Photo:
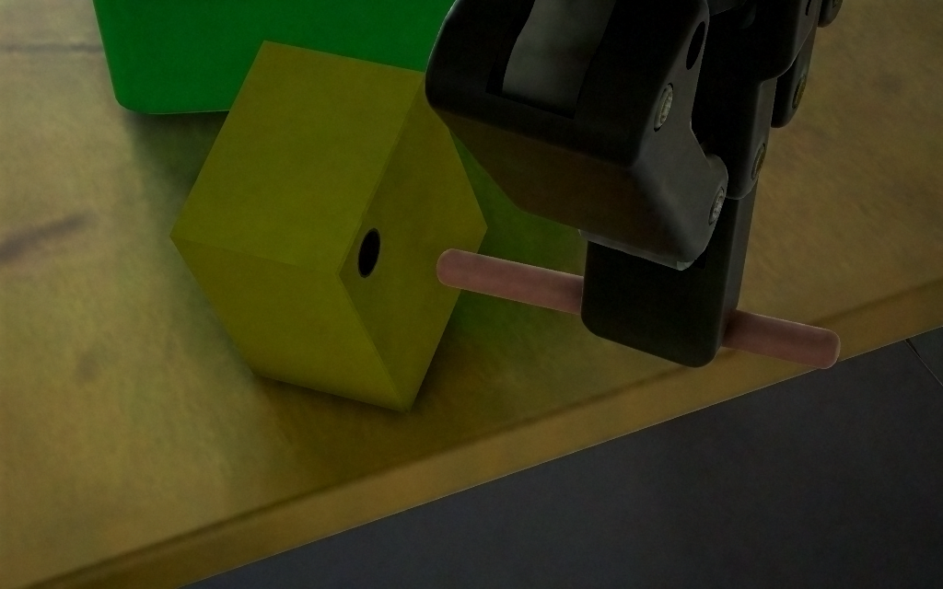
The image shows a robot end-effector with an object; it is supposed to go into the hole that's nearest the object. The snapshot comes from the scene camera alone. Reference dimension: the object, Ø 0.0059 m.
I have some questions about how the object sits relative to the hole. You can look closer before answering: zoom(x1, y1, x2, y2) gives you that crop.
zoom(310, 70, 600, 360)
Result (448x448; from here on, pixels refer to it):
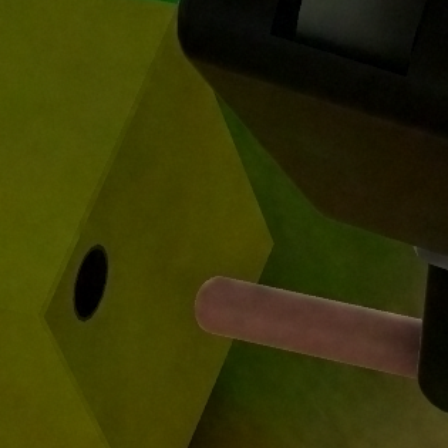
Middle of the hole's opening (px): (90, 283)
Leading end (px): (200, 301)
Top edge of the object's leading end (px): (206, 273)
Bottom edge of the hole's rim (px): (82, 317)
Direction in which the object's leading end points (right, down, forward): [-0.91, -0.20, 0.37]
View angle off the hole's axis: 67 deg
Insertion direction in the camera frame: [-0.91, -0.21, 0.35]
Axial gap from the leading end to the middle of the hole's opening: 0.0116 m
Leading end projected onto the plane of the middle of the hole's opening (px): (99, 278)
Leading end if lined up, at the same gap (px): (192, 306)
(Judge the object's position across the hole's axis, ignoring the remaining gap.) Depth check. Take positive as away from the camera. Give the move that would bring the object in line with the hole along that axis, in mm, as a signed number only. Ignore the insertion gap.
-1.8
